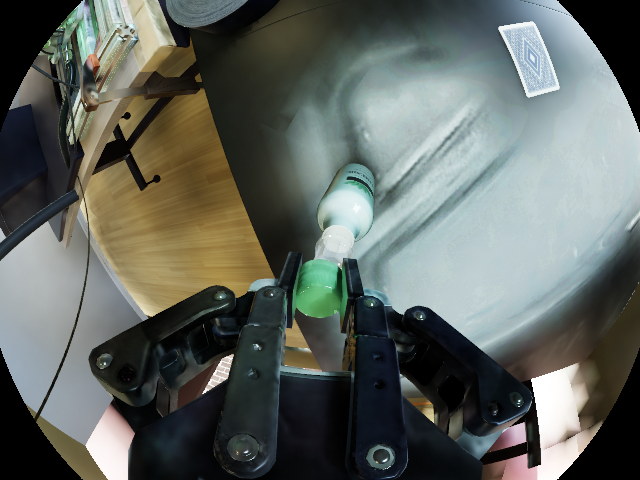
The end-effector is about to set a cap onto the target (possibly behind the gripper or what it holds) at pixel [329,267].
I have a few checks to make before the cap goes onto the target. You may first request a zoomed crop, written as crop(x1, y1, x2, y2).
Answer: crop(270, 220, 370, 320)
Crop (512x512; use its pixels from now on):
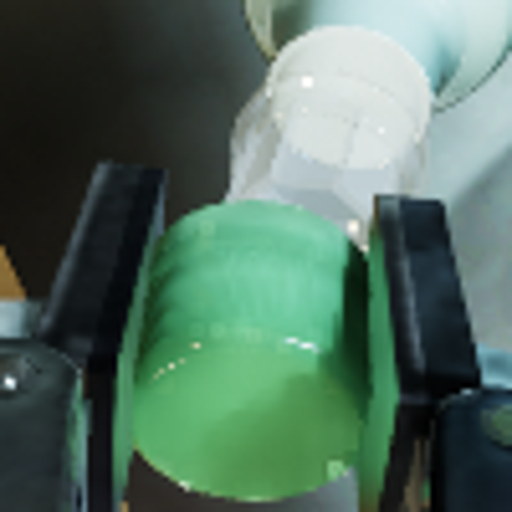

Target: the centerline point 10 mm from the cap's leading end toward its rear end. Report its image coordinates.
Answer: [252, 356]

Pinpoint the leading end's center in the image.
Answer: [256, 290]

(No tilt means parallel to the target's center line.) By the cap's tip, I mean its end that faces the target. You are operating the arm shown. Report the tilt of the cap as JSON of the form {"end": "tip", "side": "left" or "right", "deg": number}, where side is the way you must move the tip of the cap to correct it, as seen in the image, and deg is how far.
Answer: {"end": "tip", "side": "right", "deg": 10.5}

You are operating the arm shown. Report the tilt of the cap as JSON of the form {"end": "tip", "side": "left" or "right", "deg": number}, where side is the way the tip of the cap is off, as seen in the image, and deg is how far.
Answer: {"end": "tip", "side": "left", "deg": 10.5}

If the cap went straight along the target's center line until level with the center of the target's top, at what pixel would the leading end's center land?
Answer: [279, 222]

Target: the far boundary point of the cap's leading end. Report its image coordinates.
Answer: [232, 369]

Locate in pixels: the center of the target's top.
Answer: [303, 245]

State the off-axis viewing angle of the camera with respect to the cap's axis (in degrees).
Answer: 42.3

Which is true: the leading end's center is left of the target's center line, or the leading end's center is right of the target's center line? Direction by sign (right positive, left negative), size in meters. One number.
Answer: -0.0035

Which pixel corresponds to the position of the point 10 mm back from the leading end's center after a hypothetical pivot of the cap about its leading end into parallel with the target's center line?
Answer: [234, 354]

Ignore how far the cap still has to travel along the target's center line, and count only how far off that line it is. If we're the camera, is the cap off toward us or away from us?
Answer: toward us

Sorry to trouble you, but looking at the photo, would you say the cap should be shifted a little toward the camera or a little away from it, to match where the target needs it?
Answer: away
